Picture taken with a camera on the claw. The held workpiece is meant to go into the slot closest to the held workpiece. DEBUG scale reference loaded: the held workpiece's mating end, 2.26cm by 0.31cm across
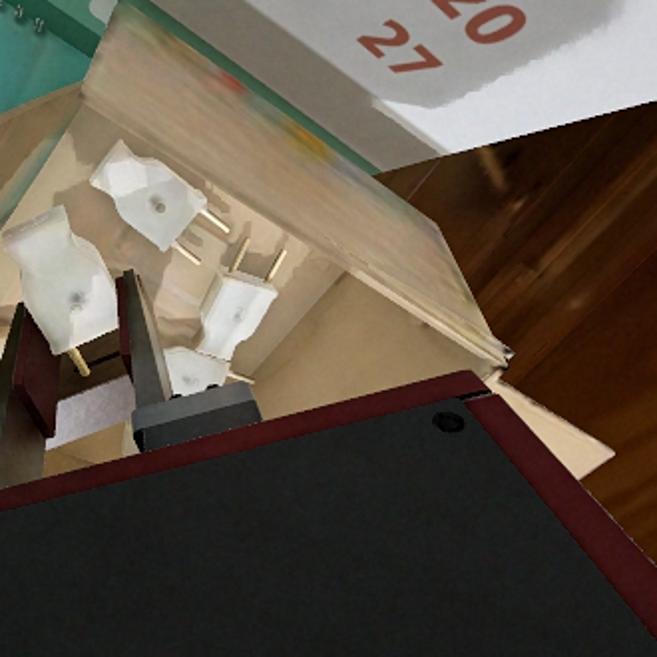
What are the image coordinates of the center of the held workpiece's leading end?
(110, 362)

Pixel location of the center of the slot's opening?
(102, 360)

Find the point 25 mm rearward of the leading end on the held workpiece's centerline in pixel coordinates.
(81, 312)

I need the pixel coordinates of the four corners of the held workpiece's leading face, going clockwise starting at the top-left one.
(81, 372), (138, 347), (139, 352), (83, 378)

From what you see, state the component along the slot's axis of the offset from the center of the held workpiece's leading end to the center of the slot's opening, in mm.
1.3

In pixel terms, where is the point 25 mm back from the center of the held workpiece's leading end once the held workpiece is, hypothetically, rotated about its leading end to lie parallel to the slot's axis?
(81, 306)

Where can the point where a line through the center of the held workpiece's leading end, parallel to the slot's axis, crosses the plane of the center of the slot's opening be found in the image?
(112, 365)

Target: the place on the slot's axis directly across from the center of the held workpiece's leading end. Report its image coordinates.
(100, 357)

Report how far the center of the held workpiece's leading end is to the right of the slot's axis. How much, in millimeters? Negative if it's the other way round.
2.3

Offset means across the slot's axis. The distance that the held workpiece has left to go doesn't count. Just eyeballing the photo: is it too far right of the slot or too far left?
It's too far right.

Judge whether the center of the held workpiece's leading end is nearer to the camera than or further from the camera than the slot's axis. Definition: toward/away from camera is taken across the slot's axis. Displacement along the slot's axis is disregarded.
nearer

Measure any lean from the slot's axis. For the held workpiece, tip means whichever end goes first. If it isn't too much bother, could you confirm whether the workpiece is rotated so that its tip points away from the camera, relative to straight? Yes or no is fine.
Yes

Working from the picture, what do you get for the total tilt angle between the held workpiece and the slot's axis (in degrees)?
10
